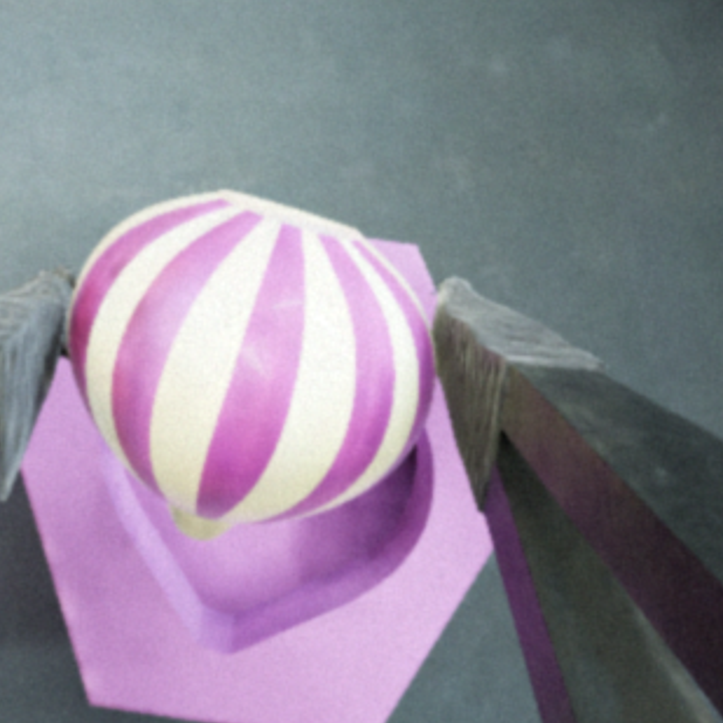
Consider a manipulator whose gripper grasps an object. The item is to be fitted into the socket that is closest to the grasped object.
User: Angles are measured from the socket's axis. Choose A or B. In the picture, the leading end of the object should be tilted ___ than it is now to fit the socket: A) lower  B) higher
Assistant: A
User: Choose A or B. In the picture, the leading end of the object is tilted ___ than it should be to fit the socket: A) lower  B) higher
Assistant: B
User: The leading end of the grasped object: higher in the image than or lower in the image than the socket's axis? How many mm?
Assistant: higher, 22.3 mm
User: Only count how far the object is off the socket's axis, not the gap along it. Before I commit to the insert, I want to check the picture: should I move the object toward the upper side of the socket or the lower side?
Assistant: Move it toward the lower side in the picture.
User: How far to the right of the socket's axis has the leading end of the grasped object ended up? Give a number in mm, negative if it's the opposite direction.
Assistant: -2.6
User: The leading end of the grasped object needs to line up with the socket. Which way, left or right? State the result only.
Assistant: right
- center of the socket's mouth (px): (264, 459)
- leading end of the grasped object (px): (249, 342)
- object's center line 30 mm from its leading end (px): (255, 412)
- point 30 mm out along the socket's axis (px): (265, 502)
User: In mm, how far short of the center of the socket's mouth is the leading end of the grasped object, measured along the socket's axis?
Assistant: Hard to tell when looking along the axis: probably 20 to 39 mm. A side view would settle it.
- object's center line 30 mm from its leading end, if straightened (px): (247, 362)
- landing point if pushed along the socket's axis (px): (251, 329)
